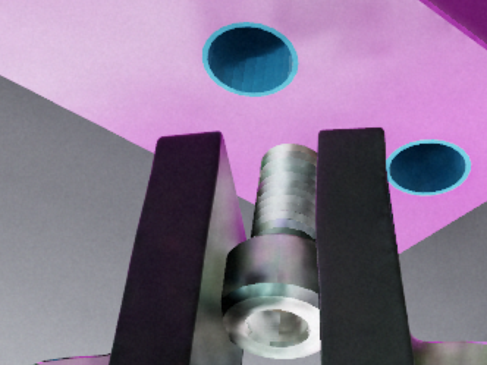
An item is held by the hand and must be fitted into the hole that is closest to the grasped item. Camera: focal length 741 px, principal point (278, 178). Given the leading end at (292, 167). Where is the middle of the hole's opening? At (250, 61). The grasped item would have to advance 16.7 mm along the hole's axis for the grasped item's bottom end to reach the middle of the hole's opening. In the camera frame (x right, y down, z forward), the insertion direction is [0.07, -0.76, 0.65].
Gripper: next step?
Swing the item's back end 4.5° away from the camera, pivoting on its leading end. Shift the item 7 mm left and 2 mm towards the camera. Then slide it straight in.
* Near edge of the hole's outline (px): (252, 27)
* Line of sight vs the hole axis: 41.1°
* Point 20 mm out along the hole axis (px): (233, 172)
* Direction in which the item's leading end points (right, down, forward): [0.08, -0.71, 0.70]
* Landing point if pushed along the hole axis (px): (299, 76)
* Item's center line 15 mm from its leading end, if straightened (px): (284, 269)
